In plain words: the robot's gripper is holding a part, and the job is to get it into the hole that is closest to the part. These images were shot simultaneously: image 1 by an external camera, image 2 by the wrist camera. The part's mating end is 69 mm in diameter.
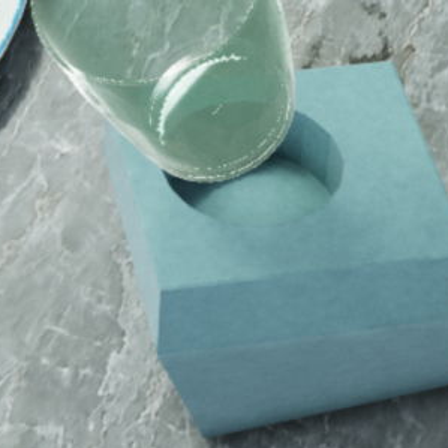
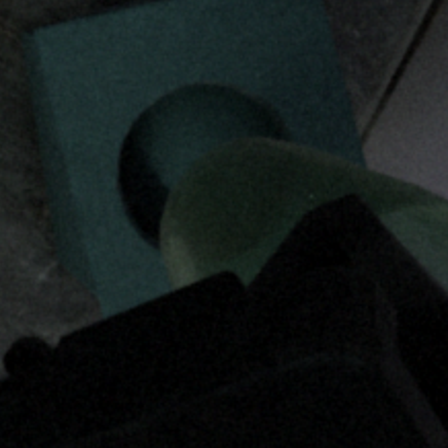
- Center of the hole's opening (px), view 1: (251, 161)
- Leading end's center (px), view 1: (217, 112)
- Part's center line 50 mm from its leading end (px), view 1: (180, 42)
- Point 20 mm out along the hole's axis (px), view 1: (255, 122)
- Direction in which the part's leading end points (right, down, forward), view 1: [0.27, 0.44, 0.86]
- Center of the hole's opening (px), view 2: (209, 170)
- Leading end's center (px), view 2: (240, 216)
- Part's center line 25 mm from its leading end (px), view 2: (272, 246)
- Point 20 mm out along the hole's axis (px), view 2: (213, 173)
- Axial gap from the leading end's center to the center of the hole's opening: 31.2 mm
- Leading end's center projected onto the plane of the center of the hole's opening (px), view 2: (231, 207)
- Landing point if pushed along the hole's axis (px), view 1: (213, 174)
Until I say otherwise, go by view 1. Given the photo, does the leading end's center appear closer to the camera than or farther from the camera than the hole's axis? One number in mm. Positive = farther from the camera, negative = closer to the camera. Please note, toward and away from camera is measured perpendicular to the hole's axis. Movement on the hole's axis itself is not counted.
-8.7
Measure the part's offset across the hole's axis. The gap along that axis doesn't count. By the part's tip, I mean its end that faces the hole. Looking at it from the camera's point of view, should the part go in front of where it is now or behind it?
behind
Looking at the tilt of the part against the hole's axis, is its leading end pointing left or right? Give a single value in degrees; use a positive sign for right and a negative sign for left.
17
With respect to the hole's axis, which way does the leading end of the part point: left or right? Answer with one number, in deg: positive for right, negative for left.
17
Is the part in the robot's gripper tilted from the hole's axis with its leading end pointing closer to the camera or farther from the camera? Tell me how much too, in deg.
Farther, 20 deg
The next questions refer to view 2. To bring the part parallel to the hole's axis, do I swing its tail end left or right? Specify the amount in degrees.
Left, 19 deg
